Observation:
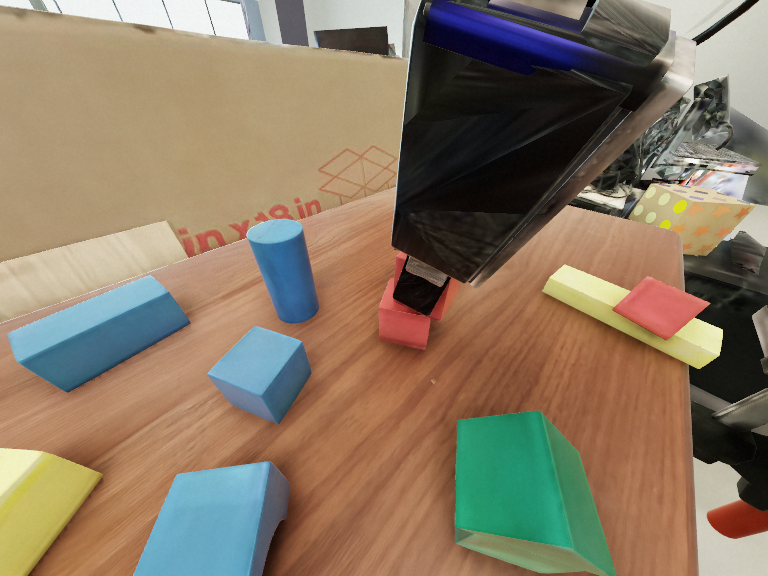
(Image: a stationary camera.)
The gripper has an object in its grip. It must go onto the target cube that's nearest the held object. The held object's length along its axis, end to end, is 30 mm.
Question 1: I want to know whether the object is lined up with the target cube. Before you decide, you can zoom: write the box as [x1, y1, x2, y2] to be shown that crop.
[360, 240, 500, 380]
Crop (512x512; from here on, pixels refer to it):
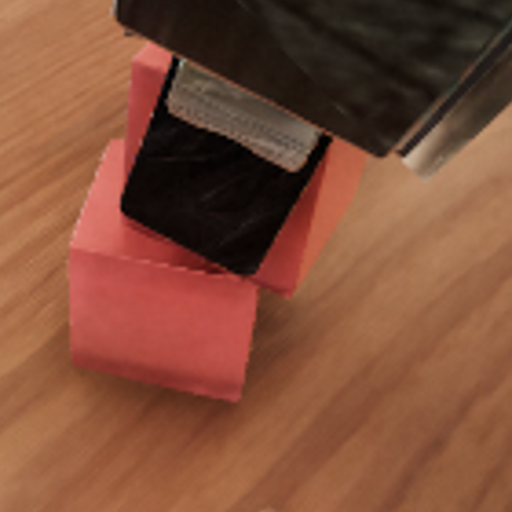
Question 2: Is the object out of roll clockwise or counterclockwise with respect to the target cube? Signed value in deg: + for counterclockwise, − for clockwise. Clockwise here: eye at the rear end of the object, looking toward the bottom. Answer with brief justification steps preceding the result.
Across its bottom, its midline runs from (161, 175) to (326, 244)
Matched to the target cube, that would run from (152, 190) to (332, 226)
So it's rolled about 18° clockwise
So: -18
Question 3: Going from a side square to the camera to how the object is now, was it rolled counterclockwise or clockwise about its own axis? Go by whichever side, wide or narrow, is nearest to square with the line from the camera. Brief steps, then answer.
Across its bottom, its midline runs from (161, 175) to (326, 244)
Square to the camera, that would run from (153, 189) to (332, 227)
So it's rolled about 17° clockwise
So: clockwise
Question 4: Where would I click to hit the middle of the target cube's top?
(179, 202)
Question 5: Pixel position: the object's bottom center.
(241, 208)
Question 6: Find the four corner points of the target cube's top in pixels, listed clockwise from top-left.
(110, 135), (280, 163), (262, 283), (66, 245)
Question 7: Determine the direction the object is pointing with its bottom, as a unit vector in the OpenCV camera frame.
[-0.05, 0.77, 0.64]
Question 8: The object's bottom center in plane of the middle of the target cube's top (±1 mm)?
yes
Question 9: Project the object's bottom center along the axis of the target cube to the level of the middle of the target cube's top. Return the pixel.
(240, 211)
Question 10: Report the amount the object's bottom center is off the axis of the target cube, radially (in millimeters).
9.8 mm
